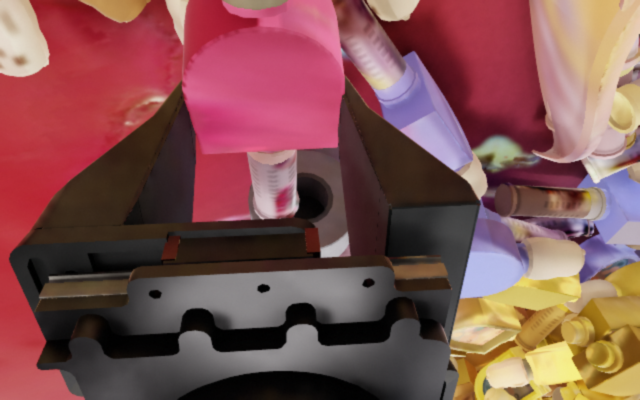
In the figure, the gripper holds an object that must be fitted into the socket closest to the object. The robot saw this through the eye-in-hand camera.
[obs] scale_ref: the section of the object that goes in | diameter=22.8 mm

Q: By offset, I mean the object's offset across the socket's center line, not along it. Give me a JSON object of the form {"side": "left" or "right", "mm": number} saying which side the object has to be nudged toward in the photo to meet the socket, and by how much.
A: {"side": "right", "mm": 14.4}
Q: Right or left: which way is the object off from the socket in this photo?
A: It's off to the left.
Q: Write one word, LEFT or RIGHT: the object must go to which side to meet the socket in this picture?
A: RIGHT
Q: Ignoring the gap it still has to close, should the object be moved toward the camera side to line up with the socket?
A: No
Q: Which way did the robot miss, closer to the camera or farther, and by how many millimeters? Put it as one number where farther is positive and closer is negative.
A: -3.2 mm
